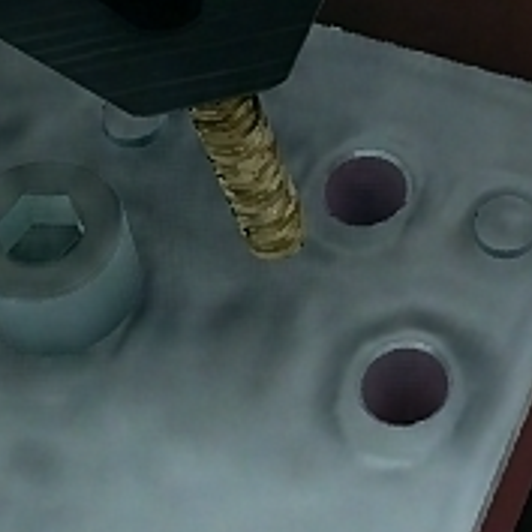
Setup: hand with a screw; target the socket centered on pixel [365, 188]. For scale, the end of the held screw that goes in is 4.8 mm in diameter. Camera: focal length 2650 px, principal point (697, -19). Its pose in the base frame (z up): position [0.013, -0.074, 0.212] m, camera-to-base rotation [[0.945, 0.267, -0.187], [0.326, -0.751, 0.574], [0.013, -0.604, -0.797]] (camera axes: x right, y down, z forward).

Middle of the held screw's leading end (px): (280, 241)
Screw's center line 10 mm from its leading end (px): (250, 168)
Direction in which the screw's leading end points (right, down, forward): [0.10, 0.61, 0.79]
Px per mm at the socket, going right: 12.8
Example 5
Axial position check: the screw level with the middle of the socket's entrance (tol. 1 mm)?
No
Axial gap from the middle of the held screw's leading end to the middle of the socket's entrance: 3.6 mm
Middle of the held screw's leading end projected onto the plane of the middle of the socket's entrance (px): (285, 265)
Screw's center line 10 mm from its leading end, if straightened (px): (265, 169)
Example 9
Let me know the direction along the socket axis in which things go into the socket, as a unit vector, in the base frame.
[0.00, 0.00, -1.00]
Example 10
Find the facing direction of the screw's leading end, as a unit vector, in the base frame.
[0.11, 0.02, -0.99]
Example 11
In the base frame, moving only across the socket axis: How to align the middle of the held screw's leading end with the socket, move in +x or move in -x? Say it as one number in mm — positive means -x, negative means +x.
-3.0
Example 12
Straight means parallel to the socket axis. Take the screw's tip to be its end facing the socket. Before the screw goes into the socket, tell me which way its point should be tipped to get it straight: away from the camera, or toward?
Away
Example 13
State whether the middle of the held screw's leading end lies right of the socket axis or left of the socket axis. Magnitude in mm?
7.1 mm left
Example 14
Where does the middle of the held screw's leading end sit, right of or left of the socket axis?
Left
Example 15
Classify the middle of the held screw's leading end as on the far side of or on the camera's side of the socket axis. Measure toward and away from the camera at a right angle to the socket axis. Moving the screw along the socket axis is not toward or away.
Camera's side
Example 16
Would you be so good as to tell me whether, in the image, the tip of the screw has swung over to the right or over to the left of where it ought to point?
It has swung 6° over to the right.
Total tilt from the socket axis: 6 deg
